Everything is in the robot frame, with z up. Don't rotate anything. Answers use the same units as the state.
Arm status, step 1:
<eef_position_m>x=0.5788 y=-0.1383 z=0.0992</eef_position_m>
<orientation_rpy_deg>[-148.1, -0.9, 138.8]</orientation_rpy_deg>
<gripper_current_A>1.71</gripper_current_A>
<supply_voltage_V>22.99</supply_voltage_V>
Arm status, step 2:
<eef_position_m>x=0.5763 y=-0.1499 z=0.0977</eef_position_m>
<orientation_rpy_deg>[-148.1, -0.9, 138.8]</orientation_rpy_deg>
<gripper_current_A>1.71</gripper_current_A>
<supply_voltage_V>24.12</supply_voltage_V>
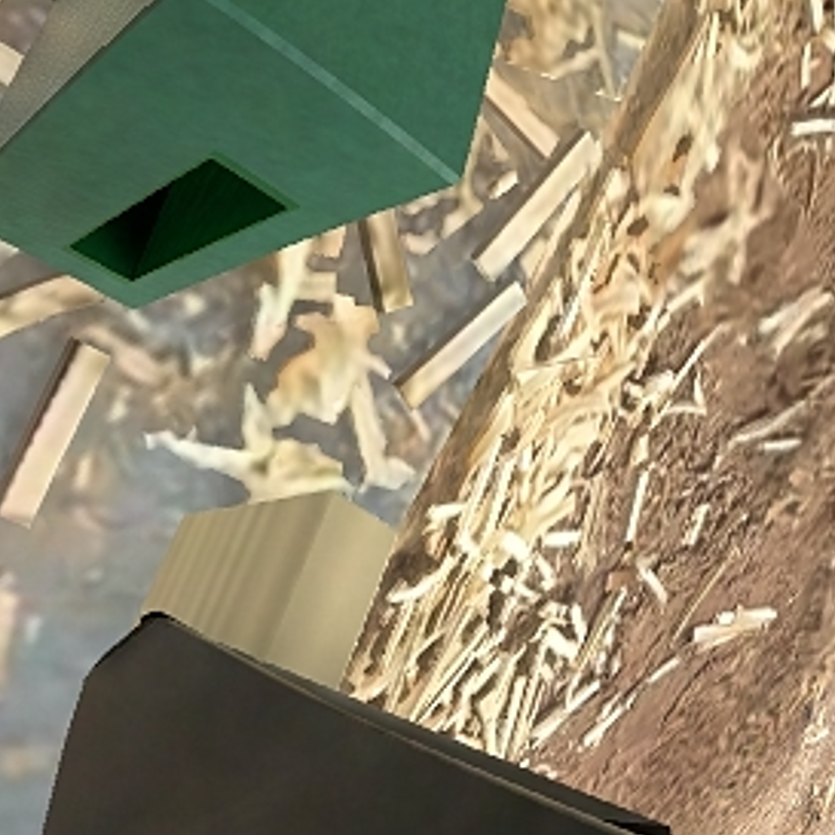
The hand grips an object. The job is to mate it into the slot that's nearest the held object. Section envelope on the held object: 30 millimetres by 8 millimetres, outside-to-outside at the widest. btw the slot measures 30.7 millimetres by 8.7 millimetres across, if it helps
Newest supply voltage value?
24.12 V
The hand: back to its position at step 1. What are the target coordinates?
x=0.5788 y=-0.1383 z=0.0992
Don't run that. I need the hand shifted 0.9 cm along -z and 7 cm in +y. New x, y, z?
x=0.5763 y=-0.0799 z=0.0887
